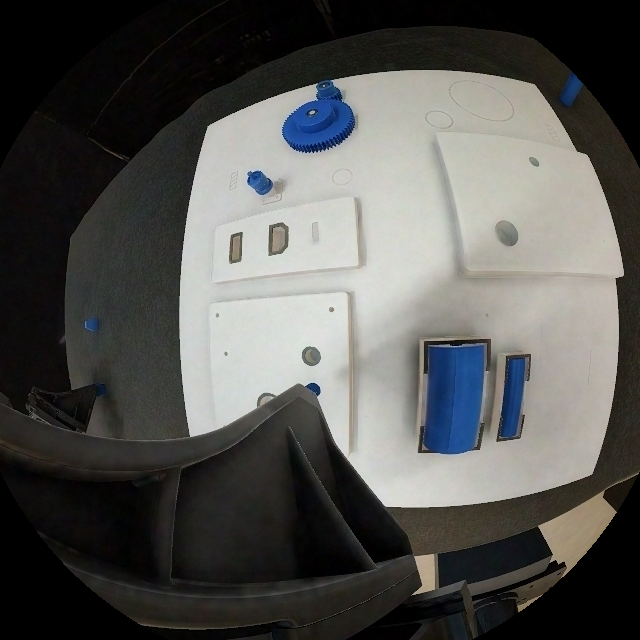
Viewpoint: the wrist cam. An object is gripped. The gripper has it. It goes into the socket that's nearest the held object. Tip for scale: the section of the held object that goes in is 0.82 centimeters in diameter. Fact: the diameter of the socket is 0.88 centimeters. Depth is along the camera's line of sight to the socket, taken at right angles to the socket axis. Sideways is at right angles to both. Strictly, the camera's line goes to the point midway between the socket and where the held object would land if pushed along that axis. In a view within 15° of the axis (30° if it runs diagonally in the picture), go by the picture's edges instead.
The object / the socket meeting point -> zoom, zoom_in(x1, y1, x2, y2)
zoom_in(270, 320, 380, 430)
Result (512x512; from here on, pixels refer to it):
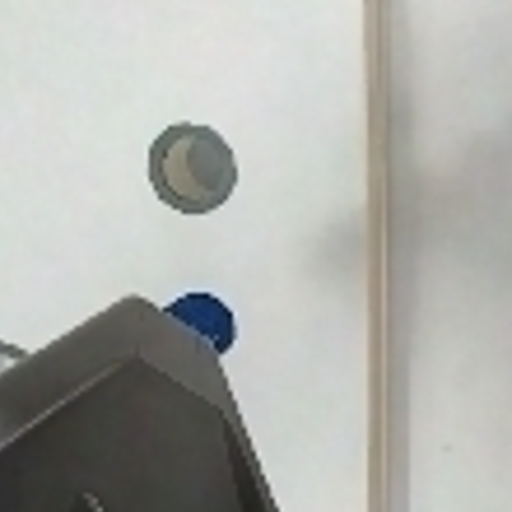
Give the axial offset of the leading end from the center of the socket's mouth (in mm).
24
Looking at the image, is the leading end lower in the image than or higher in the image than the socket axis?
Lower
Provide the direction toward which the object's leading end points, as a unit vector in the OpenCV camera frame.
[0.32, 0.02, 0.95]
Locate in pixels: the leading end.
(202, 325)
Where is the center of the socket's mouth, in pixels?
(191, 169)
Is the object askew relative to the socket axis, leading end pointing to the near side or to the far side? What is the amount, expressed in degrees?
Hard to tell from this view: probably between 6° to the near side and 43° to the far side. I'd look again from closer, or from another side.
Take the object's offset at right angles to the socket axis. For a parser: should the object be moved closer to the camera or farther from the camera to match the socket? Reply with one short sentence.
It should be moved farther from the camera.
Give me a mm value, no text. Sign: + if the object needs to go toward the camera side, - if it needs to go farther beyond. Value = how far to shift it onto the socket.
-1
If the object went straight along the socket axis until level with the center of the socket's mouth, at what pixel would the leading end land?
(262, 281)
